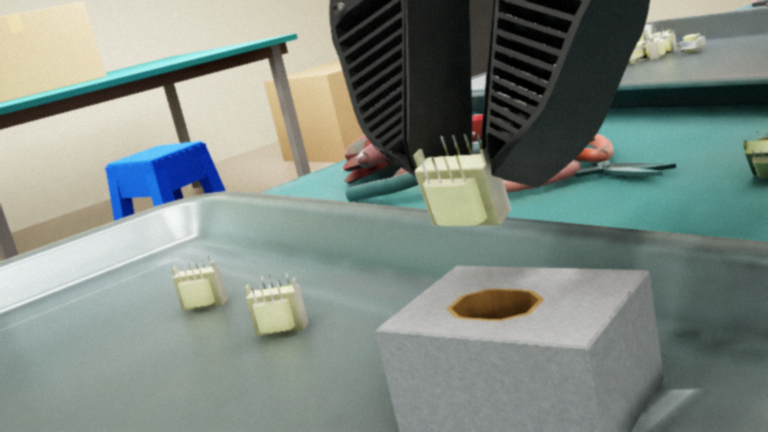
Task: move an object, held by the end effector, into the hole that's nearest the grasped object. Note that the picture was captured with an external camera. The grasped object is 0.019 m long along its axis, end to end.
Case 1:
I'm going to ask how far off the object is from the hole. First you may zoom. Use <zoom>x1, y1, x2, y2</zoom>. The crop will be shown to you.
<zoom>350, 80, 640, 370</zoom>
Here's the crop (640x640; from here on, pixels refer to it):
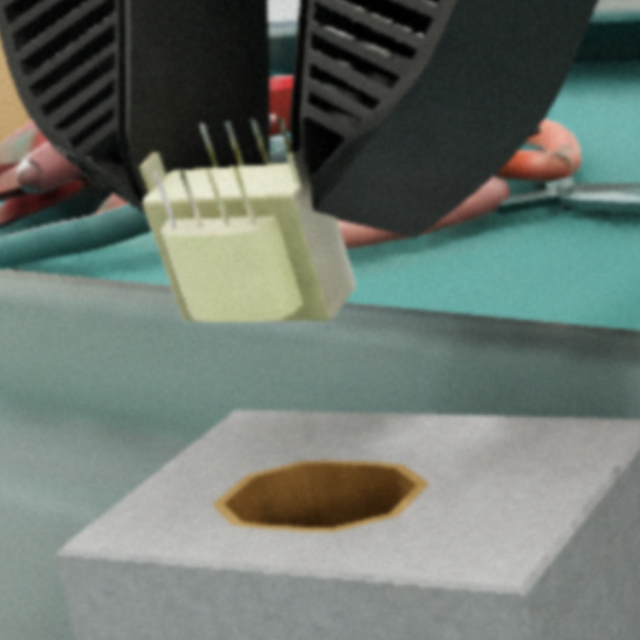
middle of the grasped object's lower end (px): (269, 305)
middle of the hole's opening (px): (318, 494)
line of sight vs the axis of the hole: 67°
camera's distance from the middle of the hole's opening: 19.3 cm
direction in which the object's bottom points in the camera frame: [0.32, 0.85, 0.42]
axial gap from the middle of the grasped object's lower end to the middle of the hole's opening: 21.8 mm
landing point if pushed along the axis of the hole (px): (307, 500)
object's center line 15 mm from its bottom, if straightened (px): (241, 164)
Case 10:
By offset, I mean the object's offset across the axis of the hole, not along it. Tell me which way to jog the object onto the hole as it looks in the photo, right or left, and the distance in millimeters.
Right, 1.3 millimeters
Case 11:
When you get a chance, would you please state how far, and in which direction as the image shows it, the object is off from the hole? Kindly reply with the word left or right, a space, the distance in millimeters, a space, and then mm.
left 1.3 mm
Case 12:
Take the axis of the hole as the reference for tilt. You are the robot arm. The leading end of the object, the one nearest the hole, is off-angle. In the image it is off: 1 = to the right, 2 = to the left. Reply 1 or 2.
1
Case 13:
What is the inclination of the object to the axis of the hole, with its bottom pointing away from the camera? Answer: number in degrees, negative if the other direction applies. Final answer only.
11
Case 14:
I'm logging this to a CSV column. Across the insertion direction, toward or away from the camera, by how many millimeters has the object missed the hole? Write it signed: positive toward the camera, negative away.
1.0
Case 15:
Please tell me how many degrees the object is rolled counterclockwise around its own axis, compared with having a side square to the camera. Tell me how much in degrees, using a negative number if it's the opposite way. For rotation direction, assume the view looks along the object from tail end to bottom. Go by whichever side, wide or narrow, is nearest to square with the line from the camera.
-34
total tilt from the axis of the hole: 12°
